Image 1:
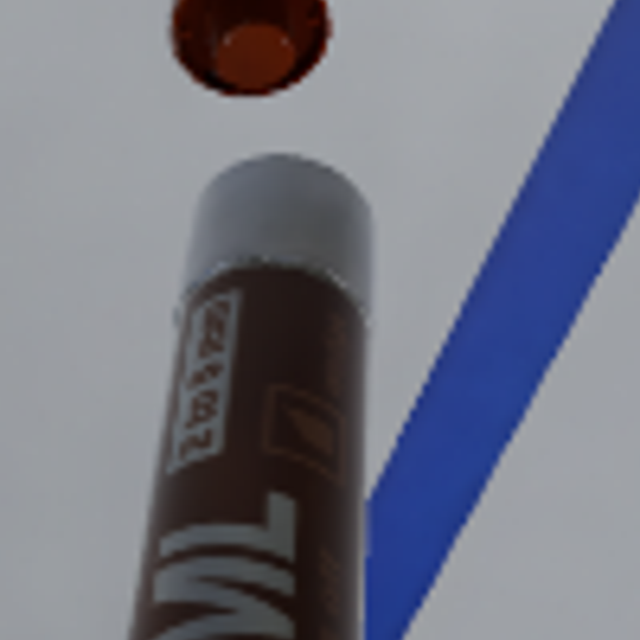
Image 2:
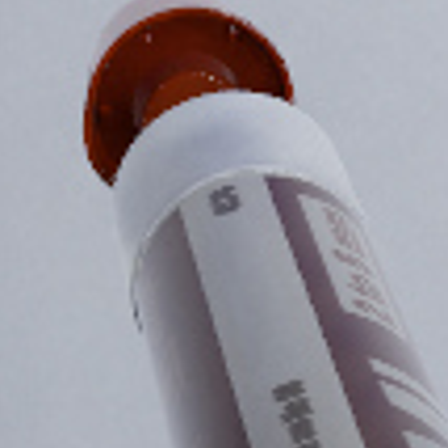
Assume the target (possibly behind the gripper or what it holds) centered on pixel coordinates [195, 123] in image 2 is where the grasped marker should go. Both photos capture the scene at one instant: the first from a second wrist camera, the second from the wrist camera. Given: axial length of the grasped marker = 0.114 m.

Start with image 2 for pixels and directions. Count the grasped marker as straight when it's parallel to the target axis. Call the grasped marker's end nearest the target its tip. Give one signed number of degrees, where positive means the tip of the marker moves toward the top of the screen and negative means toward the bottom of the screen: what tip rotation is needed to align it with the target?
-9
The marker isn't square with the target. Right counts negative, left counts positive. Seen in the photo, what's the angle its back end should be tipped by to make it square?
2°
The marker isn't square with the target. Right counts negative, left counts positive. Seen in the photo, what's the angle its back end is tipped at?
-2°
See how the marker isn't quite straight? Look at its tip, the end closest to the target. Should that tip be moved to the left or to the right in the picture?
Right
